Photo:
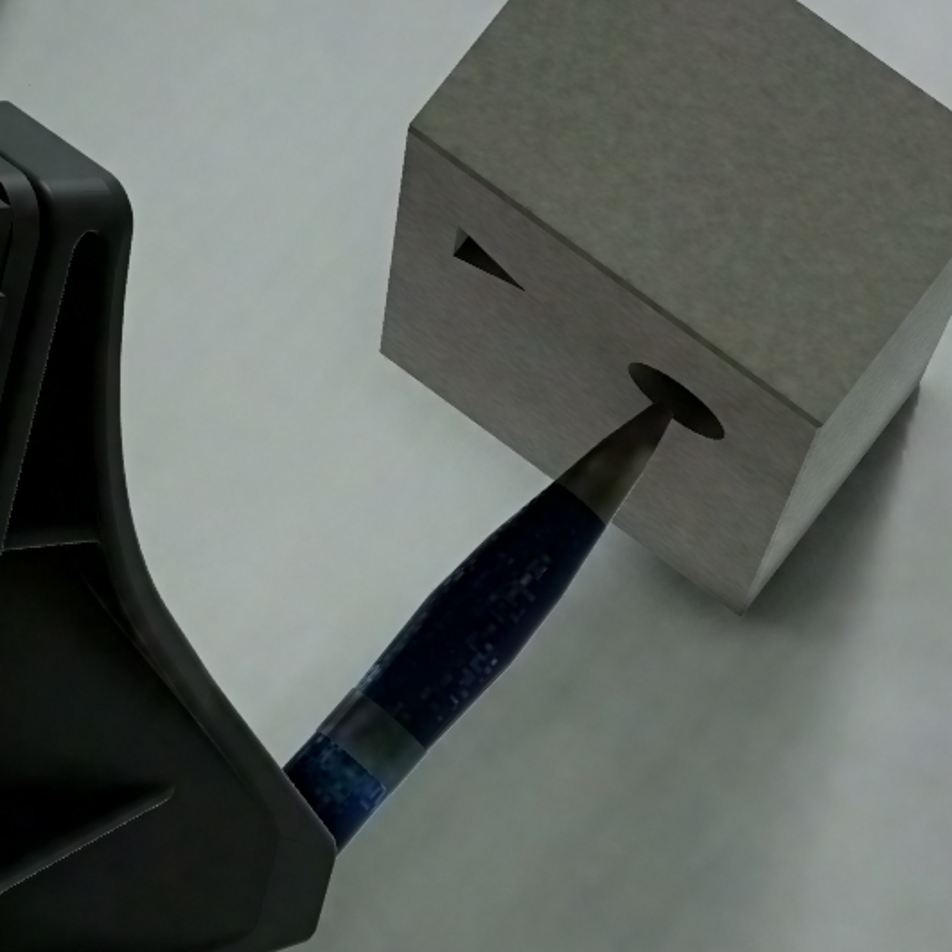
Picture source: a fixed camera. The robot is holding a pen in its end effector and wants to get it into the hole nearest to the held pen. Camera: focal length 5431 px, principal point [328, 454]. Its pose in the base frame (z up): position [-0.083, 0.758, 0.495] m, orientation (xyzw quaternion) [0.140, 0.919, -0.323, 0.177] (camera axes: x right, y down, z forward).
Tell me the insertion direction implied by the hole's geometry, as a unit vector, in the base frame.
[-0.77, -0.63, 0.00]

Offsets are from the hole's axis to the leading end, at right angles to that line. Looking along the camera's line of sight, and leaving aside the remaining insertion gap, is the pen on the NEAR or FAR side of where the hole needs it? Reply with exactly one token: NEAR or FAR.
FAR

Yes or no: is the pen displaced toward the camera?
No

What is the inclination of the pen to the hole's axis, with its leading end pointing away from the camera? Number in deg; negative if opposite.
-6

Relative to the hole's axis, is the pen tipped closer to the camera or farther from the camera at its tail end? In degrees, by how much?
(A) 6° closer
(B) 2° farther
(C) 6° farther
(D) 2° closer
C

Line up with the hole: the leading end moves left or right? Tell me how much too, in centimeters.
0.05 cm right

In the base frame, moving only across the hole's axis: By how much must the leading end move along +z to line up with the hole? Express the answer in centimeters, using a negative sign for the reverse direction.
0.28

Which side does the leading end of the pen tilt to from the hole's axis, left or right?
Right

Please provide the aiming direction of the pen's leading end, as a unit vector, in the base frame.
[-0.84, -0.54, 0.04]

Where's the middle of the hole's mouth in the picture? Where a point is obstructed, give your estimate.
[676, 401]

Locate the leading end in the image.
[665, 407]

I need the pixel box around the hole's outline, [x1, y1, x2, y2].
[627, 362, 725, 439]

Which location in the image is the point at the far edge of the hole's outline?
[666, 413]

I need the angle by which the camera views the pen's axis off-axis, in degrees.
80

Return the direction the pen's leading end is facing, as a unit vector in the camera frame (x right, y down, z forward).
[0.66, -0.74, 0.12]

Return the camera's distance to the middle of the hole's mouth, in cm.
58.3 cm

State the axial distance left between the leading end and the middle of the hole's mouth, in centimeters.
0.02

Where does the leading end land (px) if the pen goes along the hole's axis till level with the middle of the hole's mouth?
[666, 406]

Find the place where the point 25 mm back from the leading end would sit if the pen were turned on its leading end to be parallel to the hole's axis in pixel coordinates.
[527, 586]
